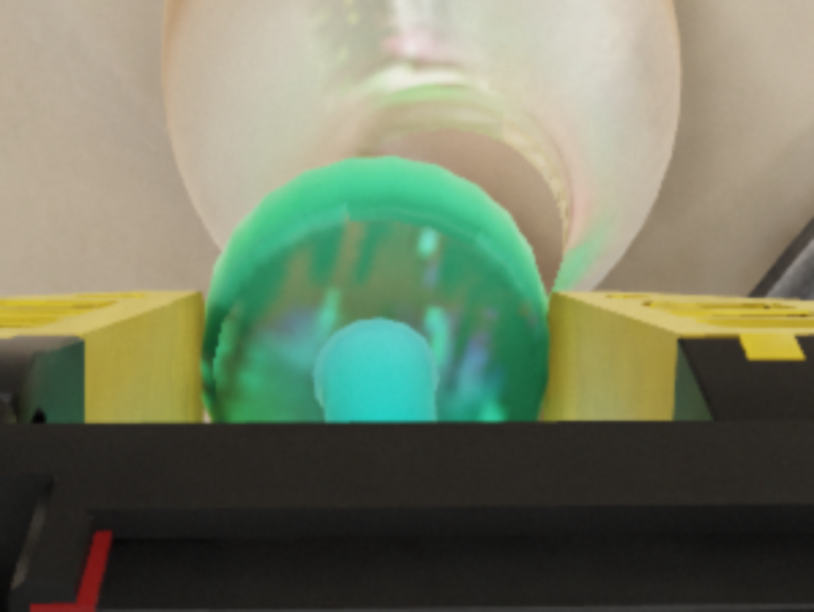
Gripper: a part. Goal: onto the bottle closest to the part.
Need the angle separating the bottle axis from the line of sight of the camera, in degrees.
23

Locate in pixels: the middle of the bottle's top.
[444, 244]

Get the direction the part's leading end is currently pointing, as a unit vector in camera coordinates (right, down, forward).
[-0.09, -0.19, 0.98]

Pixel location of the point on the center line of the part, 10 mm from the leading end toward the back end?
[376, 361]

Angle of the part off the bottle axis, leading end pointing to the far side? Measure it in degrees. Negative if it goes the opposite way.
0

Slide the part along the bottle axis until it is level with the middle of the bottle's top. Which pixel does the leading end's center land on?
[373, 268]

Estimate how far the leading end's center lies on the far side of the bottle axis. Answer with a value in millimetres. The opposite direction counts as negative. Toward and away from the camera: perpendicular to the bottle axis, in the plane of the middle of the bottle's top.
1.7

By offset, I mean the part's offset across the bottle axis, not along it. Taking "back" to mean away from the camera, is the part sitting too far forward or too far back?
too far back

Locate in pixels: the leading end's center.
[376, 314]
